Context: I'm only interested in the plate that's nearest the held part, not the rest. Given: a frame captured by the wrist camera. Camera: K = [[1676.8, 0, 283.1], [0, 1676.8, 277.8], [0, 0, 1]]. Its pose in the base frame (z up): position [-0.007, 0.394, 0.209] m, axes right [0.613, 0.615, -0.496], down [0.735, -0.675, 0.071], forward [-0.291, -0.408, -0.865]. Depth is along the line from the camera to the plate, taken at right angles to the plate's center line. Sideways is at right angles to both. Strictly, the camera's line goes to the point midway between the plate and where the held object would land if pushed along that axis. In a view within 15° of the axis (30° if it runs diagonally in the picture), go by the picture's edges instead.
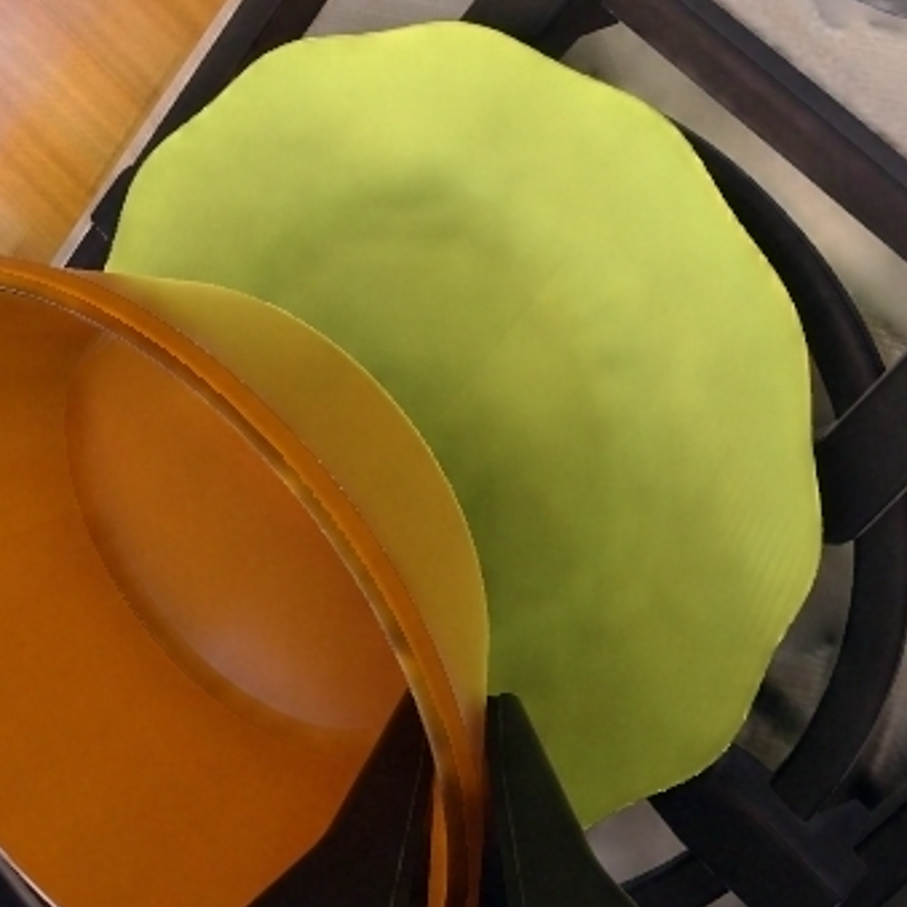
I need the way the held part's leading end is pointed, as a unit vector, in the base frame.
[-0.13, 0.37, -0.92]

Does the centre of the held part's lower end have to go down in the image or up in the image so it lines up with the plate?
up

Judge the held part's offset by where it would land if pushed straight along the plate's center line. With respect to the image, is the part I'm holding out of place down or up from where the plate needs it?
down

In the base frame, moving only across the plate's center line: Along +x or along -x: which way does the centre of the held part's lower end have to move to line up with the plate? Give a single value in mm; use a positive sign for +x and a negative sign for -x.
-3.5

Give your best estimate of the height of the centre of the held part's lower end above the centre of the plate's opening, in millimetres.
35.8 mm

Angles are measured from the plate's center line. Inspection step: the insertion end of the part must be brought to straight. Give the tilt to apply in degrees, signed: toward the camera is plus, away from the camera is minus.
-18°

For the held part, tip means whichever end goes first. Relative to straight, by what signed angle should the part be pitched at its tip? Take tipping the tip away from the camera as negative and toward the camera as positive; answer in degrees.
-18°

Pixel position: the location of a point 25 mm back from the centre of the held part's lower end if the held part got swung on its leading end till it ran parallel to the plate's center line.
[128, 576]

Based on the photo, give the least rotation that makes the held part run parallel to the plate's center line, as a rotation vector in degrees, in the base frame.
[-22, -8, 0]

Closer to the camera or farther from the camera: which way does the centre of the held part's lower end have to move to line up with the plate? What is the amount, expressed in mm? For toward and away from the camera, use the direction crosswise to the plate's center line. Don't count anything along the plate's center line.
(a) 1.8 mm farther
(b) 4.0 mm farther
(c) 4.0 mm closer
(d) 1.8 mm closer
b

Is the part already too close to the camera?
Yes

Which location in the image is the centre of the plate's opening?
[387, 455]

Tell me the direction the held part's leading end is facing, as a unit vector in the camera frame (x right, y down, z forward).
[0.60, -0.41, 0.68]

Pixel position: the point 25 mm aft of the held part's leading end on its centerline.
[104, 661]

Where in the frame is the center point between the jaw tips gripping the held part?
[463, 754]

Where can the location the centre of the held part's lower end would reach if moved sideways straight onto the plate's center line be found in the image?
[232, 511]

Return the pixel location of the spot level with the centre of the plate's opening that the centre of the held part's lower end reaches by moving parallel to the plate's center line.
[421, 462]

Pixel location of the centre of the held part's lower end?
[271, 521]

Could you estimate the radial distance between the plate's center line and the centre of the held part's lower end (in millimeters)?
4.6 mm
